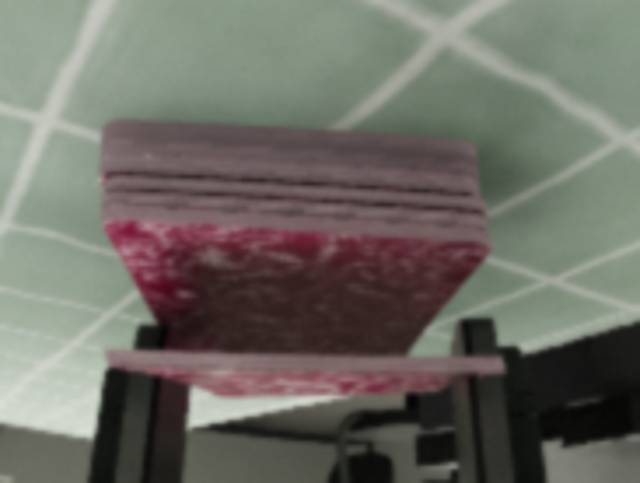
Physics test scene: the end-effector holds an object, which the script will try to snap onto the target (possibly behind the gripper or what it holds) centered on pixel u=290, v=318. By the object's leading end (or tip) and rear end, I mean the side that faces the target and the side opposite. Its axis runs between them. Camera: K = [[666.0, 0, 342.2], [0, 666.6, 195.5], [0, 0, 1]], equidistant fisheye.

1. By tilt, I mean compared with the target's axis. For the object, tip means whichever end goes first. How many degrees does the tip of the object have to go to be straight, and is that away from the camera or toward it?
8.1°, away from the camera
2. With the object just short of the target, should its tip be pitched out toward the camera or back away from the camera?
Back away from the camera
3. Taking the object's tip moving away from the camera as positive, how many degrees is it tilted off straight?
-8.1°
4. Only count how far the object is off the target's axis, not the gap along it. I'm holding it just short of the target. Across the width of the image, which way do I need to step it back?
To the left.
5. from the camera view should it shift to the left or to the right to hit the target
to the left
